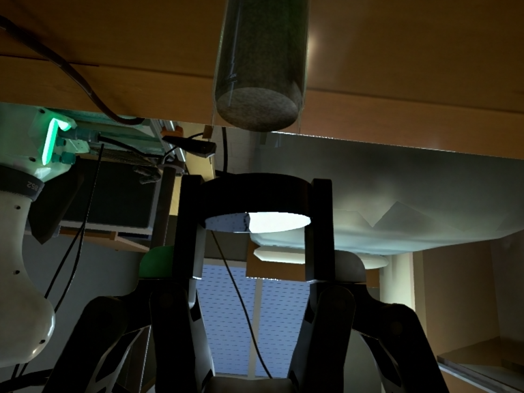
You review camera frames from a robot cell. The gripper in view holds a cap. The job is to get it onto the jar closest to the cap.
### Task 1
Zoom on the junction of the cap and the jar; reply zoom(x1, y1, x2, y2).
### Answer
zoom(160, 0, 390, 230)
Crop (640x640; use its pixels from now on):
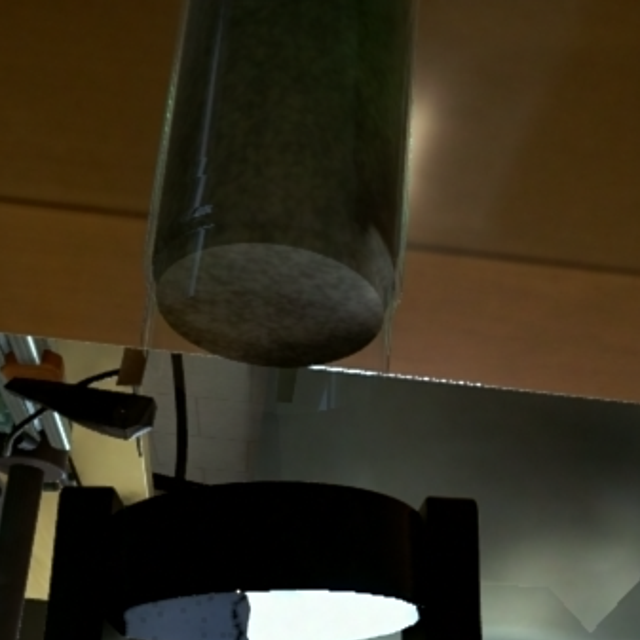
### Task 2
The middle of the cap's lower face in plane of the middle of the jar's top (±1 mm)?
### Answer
No
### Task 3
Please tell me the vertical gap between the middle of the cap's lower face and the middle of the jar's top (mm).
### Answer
39
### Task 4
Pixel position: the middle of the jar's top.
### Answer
(269,313)
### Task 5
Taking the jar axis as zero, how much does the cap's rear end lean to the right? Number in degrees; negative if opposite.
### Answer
7
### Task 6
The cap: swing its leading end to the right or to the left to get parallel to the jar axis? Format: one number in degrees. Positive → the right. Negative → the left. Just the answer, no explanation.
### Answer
7
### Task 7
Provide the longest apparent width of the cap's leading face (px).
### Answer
320
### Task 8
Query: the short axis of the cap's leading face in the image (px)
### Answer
90
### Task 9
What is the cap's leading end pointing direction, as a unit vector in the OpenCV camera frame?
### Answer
[-0.03, -0.96, 0.26]
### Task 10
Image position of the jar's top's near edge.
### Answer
(275,243)
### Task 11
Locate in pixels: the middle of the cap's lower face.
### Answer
(263,532)
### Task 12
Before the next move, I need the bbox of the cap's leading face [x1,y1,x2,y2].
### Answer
[102, 479, 421, 570]
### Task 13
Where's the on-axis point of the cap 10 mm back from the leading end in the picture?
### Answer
(265,602)
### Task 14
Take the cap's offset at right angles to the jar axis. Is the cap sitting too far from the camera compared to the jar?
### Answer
No
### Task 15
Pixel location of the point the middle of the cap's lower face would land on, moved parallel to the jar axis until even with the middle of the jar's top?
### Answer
(287,291)
